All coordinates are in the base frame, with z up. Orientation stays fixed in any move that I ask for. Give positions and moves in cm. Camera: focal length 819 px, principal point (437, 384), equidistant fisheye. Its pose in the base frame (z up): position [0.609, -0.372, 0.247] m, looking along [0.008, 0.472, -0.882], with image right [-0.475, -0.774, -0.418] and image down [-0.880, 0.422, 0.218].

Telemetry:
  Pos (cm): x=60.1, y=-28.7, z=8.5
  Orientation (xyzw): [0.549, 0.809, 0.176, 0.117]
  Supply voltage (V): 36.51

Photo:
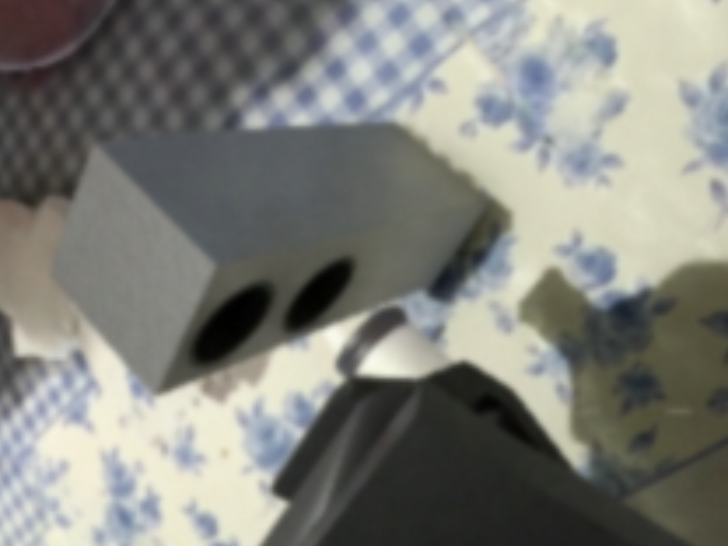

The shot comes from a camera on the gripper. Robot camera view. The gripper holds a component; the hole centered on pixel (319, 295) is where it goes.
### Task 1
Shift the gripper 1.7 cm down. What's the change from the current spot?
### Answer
x=0.0, y=0.0, z=-1.7
